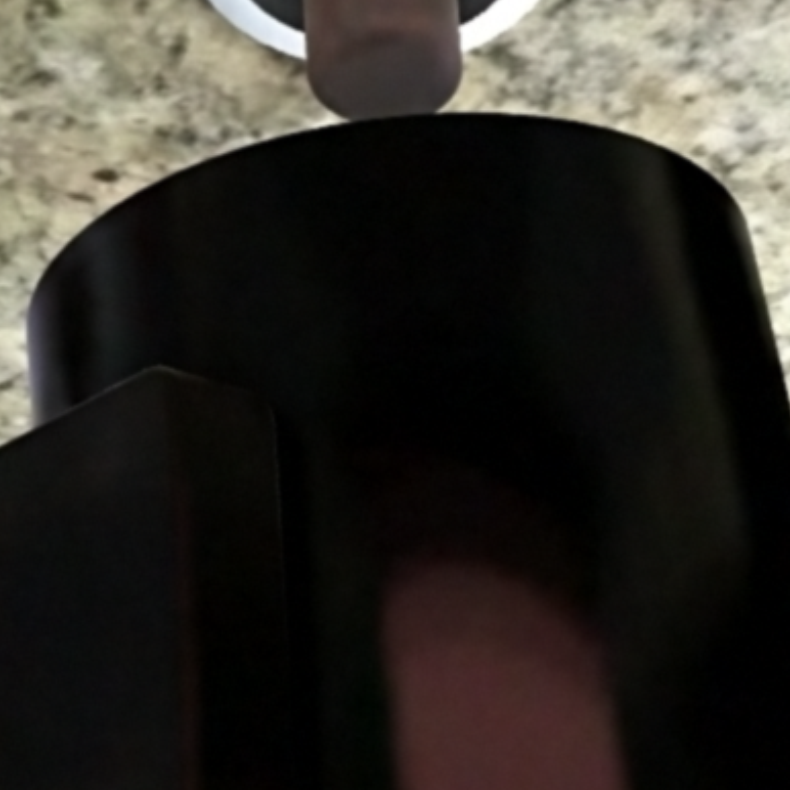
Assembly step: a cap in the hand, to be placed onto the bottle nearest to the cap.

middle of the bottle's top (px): [386, 85]
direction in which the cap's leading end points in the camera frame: [-0.17, -0.91, 0.39]
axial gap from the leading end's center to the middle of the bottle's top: 19.3 mm
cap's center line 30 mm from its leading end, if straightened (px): [425, 710]
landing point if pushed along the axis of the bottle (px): [385, 100]
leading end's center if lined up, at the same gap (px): [400, 300]

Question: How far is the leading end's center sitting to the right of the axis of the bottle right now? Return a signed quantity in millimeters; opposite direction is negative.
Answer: -0.1

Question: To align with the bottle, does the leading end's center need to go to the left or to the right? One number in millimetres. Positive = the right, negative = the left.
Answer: +0.1

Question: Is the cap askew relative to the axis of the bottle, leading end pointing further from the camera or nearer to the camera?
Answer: nearer

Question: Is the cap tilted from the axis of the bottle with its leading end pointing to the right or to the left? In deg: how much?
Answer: left, 4.0°

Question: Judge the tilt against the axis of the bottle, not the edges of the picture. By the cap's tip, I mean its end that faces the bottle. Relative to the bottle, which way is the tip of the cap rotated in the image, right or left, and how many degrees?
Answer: Left, 4.0 degrees

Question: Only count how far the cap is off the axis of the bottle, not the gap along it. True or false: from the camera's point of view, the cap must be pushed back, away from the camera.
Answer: False
